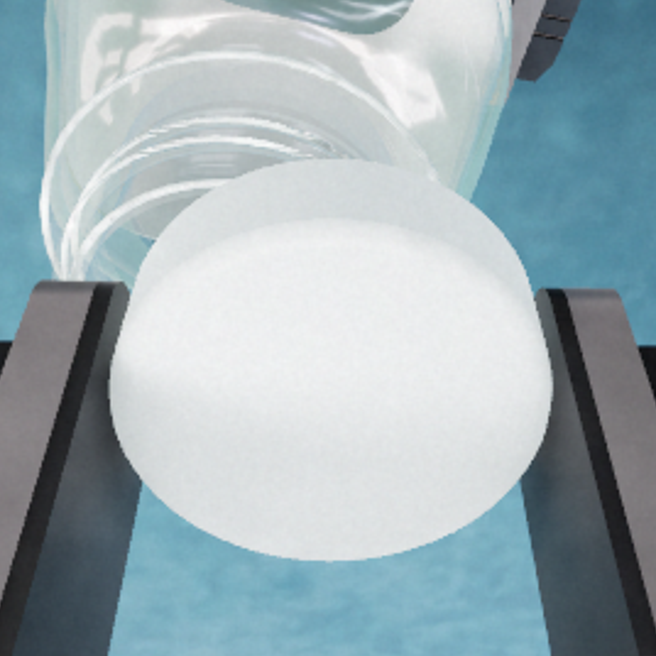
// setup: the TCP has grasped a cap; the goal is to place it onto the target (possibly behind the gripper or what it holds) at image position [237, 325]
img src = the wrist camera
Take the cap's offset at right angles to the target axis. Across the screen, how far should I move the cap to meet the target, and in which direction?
10 mm to the left
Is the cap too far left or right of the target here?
right
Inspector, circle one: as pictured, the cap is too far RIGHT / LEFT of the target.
Right
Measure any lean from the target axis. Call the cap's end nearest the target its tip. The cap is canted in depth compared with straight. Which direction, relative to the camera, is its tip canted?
Away from the camera
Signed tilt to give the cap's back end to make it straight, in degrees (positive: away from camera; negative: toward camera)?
+3°
